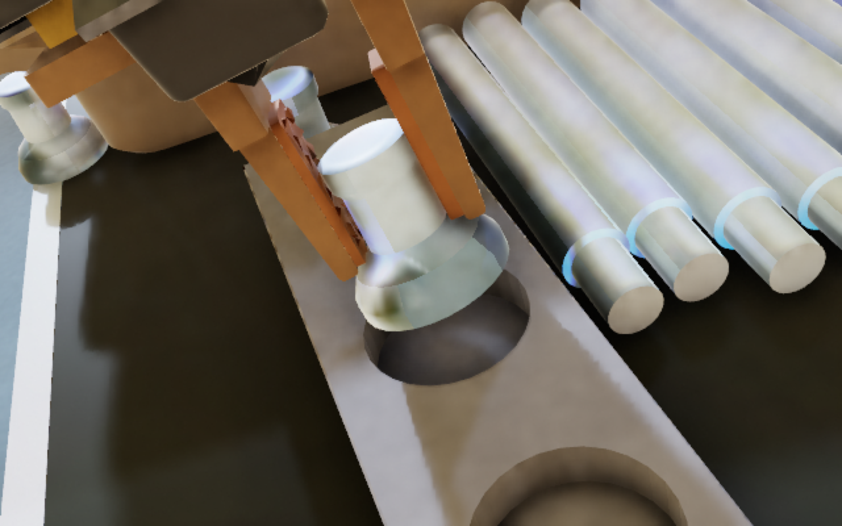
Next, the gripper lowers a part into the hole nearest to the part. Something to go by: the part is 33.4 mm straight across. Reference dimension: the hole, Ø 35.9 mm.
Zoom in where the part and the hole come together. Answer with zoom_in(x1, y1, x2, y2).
zoom_in(310, 70, 720, 480)
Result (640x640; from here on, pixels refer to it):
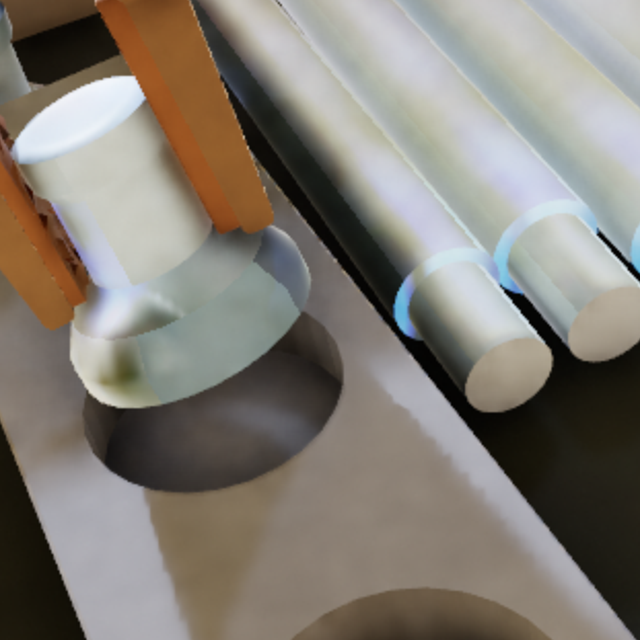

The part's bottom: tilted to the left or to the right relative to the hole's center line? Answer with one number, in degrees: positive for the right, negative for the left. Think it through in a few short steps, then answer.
Bottom at [195, 324]
30 mm back along its center line: [90, 139]
If it were straight, that would be at [135, 147]
The difference has a component of 40.4 px to the left
At about 8.16 px/mm, that's 40.4 / 8.16 = 5.0 mm
Its tail end leans asin(5.0 / 30) = 10° that way, so its bottom points to the right
So: 10

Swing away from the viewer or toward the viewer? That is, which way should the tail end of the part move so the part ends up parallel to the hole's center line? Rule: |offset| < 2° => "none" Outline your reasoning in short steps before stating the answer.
If it were straight, the part would be seen about 49° from end-on
It's seen about 62° from end-on
Its tail end leans 62 - 49 = 13° away from the viewer, so its bottom points toward the viewer
So: toward

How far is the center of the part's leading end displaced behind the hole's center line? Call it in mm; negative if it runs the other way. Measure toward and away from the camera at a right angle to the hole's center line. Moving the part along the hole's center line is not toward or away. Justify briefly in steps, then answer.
Bottom at [195, 324], hole at [210, 388]
Gap along the axis ≈ 7.7 mm
Pushed straight in, it lands at [208, 364]
Its miss has a component of 24.0 px away from the viewer
Scale that way ≈ 5.04 px/mm
Offset = 24.0 / 5.04 = 4.8 mm
So: 4.8
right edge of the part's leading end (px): [307, 267]
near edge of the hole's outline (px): [242, 483]
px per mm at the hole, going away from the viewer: 5.1
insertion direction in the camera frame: [0.25, 0.72, 0.64]
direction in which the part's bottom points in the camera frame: [0.44, 0.78, 0.45]
